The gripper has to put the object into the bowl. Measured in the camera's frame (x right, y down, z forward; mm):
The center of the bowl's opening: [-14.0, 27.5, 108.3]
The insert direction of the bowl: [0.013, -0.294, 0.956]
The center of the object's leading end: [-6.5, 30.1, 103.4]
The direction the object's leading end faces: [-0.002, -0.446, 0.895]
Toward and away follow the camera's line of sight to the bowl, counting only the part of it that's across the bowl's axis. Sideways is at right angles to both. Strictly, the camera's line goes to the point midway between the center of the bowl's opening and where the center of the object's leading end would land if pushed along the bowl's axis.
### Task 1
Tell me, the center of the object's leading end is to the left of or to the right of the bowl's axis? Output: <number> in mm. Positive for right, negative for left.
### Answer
7.6

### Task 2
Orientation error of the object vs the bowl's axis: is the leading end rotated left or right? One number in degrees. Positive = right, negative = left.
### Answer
-3

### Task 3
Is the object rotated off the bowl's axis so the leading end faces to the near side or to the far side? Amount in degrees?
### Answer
near side, 9°
